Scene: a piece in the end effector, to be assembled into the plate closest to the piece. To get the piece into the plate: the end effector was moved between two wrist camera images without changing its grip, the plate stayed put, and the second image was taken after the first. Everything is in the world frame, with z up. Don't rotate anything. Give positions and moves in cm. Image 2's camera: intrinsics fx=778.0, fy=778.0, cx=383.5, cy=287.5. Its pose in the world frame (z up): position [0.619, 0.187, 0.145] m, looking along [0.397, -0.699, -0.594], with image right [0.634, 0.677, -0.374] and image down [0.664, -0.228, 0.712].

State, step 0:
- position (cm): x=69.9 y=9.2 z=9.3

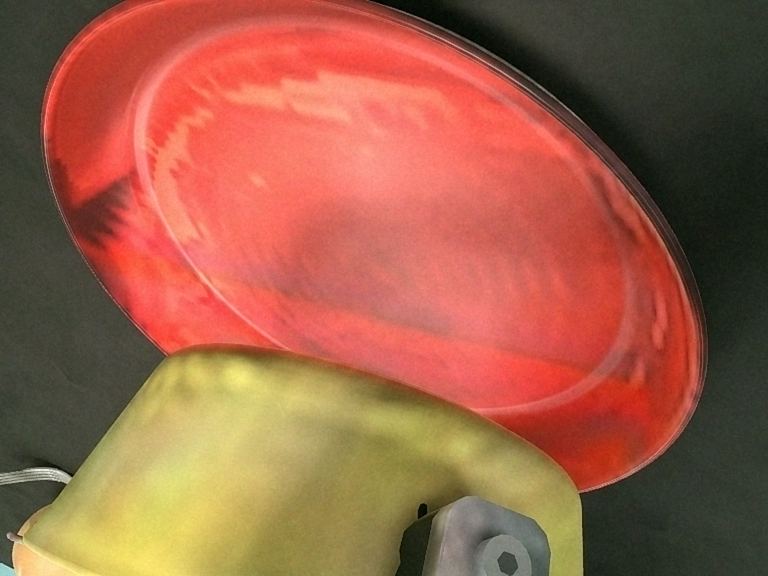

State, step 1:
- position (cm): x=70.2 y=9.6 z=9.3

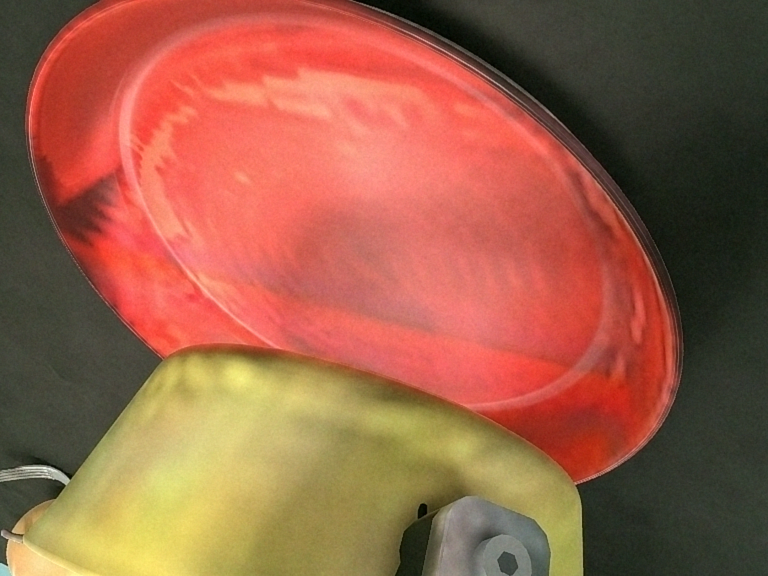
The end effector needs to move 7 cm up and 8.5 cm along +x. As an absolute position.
x=78.7 y=9.6 z=16.3
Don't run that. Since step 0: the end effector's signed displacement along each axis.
x=0.3 y=0.4 z=0.0
